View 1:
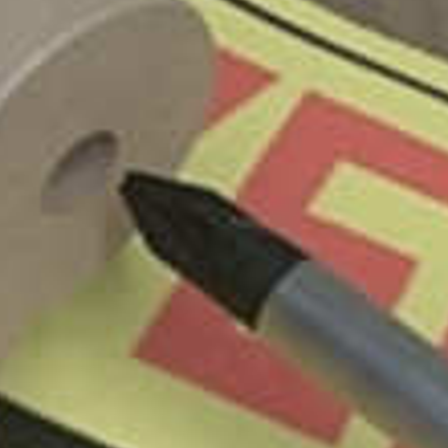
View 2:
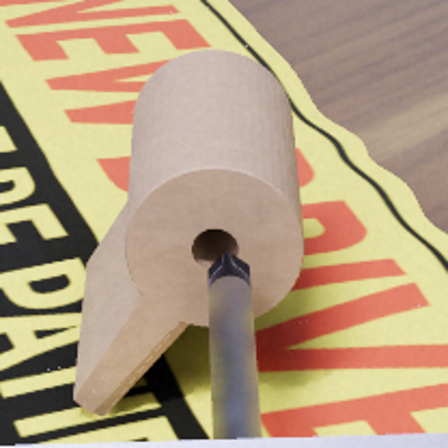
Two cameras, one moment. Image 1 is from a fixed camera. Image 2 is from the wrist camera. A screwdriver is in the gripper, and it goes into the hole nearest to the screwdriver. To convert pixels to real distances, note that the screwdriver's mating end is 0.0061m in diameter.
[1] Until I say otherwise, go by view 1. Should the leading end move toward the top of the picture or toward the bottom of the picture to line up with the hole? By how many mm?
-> 1.6 mm down

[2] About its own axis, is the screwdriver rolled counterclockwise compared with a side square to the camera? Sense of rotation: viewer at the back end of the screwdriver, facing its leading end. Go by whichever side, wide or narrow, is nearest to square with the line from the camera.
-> Yes

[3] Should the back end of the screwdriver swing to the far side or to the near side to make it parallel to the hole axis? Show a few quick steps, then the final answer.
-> If it were straight, the screwdriver would be seen about 63° from end-on
It's seen about 61° from end-on
Its back end leans 63 - 61 = 2° to the near side, so its leading end points to the far side
Answer: Far side
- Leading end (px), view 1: (126, 179)
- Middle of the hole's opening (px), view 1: (79, 174)
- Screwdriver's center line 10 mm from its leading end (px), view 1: (239, 263)
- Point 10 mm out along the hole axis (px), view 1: (188, 263)
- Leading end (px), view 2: (227, 256)
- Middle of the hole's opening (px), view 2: (215, 249)
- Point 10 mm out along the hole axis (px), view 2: (215, 280)
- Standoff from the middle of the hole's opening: 2.5 mm
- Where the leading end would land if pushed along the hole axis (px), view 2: (227, 248)
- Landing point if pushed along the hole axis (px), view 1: (100, 158)

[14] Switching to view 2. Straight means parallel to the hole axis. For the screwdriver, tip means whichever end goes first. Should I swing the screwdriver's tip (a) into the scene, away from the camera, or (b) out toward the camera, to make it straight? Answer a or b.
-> b

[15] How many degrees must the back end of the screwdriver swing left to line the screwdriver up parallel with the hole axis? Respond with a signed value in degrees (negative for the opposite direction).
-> 0

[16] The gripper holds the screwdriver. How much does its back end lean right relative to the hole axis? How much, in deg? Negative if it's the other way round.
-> 0

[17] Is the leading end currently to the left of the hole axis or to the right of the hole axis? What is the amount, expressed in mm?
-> 1.8 mm right

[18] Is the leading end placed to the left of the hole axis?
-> No
